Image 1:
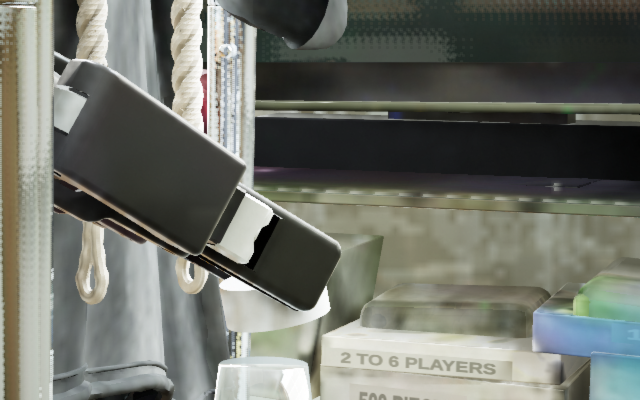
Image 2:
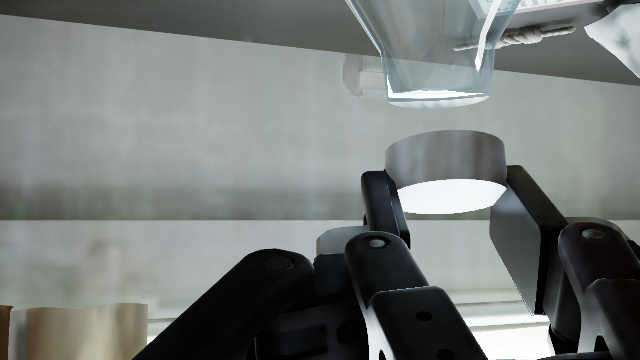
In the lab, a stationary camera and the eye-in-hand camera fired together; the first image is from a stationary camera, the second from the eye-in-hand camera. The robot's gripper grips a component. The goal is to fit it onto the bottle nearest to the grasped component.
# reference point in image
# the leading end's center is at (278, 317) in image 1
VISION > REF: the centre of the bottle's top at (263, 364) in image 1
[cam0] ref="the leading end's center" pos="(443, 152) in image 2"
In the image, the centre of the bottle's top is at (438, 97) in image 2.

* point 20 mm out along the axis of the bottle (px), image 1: (263, 293)
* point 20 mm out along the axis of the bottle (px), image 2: (441, 178)
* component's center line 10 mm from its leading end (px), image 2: (446, 190)
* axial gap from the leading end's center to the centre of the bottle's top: 1.28 cm
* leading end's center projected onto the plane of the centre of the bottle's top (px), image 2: (441, 102)
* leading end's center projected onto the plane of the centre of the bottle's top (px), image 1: (278, 362)
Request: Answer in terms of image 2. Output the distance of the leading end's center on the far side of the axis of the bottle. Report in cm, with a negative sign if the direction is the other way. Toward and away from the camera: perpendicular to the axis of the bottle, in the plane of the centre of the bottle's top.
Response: 0.53
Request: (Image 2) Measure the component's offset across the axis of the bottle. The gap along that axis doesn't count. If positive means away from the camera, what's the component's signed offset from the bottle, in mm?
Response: +5.3 mm
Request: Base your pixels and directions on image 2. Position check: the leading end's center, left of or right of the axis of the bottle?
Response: right
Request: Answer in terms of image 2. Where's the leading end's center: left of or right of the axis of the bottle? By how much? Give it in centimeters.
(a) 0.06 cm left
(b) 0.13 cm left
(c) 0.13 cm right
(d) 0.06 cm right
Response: d
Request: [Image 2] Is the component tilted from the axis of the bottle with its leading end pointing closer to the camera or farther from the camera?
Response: farther
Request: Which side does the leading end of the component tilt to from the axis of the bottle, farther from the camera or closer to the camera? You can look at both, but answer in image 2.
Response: farther
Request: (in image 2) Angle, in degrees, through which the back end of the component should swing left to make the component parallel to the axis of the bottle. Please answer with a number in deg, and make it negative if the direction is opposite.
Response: 1.9
